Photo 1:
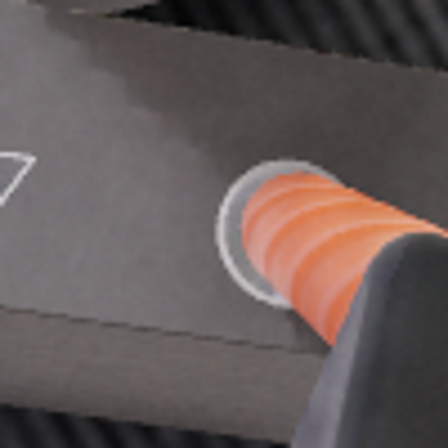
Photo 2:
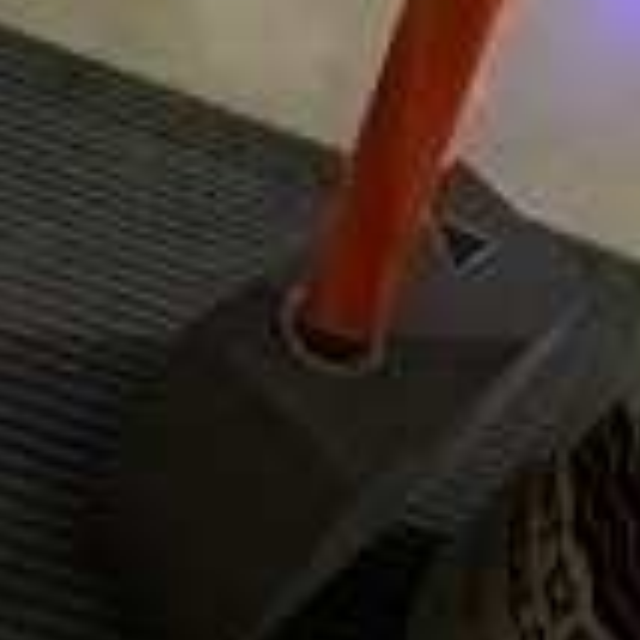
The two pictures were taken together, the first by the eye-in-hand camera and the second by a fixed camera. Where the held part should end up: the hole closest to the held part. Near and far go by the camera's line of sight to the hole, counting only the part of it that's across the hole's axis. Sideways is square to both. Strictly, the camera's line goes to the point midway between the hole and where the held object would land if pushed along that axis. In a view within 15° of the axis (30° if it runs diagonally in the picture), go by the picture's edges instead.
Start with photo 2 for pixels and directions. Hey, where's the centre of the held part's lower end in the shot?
(339, 315)

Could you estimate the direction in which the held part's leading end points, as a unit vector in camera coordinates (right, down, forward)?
[-0.30, 0.87, 0.38]

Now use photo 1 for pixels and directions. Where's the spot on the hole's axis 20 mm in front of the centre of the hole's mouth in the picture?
(356, 178)

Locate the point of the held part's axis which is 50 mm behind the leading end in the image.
(350, 265)

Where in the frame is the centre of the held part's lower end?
(298, 230)

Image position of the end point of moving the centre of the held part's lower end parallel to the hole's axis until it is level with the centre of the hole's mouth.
(292, 235)

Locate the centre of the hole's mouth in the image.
(290, 233)

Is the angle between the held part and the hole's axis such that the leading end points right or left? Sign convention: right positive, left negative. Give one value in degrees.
9

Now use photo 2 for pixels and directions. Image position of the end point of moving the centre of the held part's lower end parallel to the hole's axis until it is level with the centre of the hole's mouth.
(331, 327)

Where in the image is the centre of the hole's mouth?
(333, 327)

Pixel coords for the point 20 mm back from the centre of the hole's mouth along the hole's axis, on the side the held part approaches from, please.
(420, 198)

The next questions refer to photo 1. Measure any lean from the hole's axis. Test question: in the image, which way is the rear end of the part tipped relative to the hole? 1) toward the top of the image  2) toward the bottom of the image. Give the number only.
2

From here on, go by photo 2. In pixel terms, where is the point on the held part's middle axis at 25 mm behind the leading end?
(418, 97)
